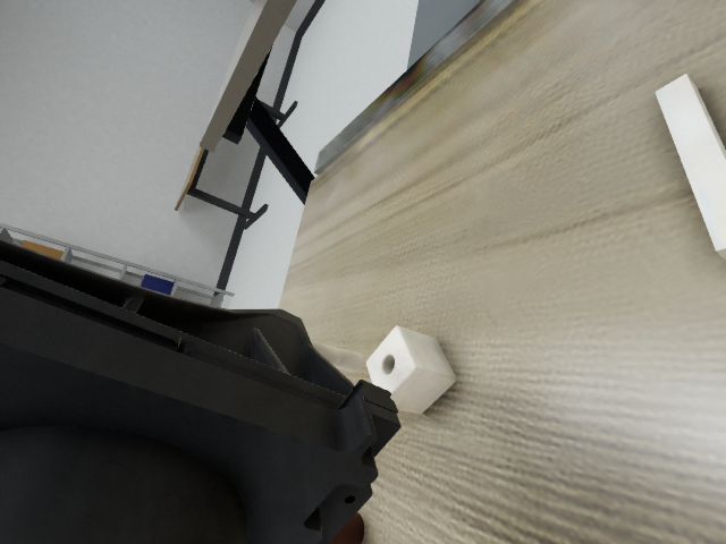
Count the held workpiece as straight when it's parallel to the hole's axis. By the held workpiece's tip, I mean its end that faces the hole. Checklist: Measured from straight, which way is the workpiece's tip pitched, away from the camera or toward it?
The tip is pitched 11° away from the camera.

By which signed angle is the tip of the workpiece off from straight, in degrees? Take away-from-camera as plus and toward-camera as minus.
+11°

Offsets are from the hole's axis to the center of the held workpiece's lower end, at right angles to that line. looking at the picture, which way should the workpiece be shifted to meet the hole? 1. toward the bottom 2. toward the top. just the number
2

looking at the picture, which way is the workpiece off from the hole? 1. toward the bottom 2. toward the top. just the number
1

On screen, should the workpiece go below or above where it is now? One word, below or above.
above

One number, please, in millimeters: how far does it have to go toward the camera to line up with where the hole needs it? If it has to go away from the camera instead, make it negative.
+2.6 mm

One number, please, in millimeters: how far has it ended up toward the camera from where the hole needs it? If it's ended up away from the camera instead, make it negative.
-2.6 mm
